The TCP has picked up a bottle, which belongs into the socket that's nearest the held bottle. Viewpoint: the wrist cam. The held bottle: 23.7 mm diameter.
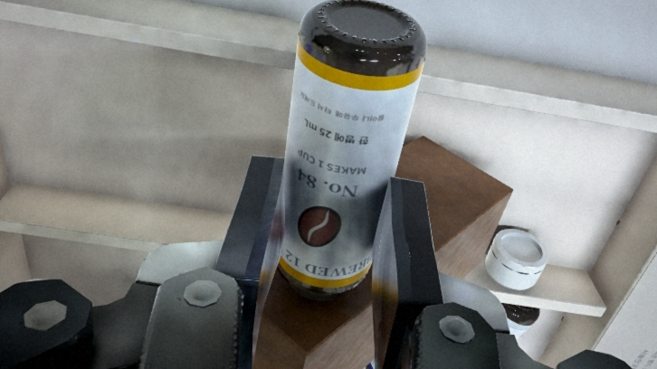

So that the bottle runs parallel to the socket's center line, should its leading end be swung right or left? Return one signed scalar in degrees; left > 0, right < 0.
1
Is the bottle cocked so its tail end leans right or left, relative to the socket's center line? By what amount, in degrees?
Left, 1°
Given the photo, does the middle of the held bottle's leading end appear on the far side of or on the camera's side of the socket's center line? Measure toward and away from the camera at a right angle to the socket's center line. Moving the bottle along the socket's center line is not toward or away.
Camera's side
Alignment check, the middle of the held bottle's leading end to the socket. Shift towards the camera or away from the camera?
Away
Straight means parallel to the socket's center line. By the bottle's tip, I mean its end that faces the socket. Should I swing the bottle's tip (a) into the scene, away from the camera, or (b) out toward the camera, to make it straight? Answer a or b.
b
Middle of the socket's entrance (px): (320, 260)
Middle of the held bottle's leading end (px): (319, 275)
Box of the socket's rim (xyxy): [273, 228, 365, 295]
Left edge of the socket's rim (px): (274, 249)
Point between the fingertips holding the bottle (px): (333, 207)
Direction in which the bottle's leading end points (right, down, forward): [-0.15, 0.77, 0.62]
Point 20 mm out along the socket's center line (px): (332, 202)
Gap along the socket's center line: 2.4 mm
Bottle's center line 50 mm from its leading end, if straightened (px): (358, 105)
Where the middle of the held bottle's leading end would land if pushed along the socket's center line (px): (318, 282)
